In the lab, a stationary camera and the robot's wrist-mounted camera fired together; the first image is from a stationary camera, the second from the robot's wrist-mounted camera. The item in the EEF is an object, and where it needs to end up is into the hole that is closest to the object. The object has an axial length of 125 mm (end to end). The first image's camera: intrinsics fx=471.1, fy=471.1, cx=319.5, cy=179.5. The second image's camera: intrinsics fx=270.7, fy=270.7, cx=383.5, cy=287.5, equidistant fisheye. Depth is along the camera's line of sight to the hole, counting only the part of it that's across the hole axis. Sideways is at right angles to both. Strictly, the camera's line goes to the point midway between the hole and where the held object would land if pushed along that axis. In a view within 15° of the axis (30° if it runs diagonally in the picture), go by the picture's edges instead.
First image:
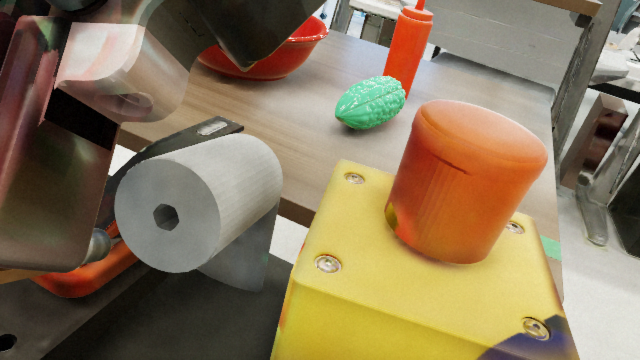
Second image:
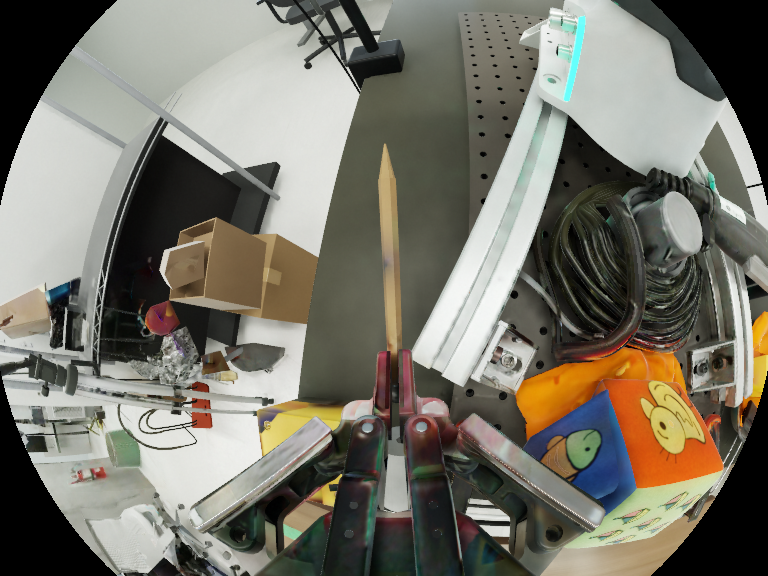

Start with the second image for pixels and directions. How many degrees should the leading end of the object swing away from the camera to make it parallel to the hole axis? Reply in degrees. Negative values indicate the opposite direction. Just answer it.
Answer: -14
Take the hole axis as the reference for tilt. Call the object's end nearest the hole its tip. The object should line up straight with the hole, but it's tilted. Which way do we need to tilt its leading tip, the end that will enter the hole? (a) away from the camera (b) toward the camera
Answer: b
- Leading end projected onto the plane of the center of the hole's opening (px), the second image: (397, 443)
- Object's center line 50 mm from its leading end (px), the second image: (393, 315)
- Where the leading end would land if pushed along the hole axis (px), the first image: (175, 205)
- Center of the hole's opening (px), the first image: (166, 217)
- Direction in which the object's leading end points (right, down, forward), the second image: [0.05, 0.95, 0.30]
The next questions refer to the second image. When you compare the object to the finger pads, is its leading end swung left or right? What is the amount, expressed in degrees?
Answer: 0°
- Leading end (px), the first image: (98, 244)
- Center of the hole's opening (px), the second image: (402, 440)
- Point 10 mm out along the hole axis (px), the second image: (402, 426)
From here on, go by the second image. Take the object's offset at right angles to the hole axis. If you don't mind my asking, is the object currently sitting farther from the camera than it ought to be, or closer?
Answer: closer
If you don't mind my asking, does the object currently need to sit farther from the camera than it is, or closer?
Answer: farther
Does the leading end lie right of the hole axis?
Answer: No
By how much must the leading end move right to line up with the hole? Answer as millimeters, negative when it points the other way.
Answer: 3
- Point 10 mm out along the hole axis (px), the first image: (144, 229)
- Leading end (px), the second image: (396, 399)
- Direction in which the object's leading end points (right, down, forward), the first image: [0.22, 0.02, 0.98]
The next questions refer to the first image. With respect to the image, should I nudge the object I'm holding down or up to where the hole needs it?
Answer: down
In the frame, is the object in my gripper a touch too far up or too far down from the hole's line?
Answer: up
